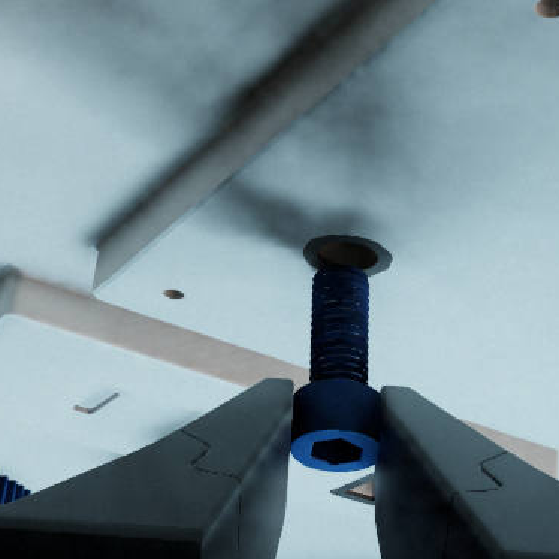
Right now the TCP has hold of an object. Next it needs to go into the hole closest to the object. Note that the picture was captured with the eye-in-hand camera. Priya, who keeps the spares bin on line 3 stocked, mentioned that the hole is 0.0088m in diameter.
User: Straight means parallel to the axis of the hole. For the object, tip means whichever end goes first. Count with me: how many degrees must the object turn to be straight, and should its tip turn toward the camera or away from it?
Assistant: 7 degrees, toward the camera.

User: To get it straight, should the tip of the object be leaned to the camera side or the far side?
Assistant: Lean it 7° to the camera side.

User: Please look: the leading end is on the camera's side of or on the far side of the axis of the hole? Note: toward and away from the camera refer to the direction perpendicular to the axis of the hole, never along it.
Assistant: far side

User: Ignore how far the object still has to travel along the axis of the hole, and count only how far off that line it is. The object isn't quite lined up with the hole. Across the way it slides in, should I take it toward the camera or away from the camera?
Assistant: toward

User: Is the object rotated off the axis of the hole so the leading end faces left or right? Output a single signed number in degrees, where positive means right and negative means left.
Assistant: -3

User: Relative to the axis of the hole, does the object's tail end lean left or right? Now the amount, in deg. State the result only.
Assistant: 3° right

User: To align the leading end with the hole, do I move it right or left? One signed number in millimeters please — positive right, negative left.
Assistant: 0.6

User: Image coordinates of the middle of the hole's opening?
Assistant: (347, 256)

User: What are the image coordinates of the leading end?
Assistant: (341, 279)

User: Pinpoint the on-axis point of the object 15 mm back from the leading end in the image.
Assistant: (338, 369)

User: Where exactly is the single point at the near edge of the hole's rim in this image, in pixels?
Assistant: (348, 241)

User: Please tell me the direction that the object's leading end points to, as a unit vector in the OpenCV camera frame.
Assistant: [0.06, -0.84, 0.53]

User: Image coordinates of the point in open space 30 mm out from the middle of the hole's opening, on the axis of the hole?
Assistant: (329, 453)

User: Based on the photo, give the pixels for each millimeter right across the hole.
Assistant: 7.0

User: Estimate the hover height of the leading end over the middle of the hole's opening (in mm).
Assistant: 1.8

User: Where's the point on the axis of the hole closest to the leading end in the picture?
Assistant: (346, 267)

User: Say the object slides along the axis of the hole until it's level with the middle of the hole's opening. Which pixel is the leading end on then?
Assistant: (342, 268)
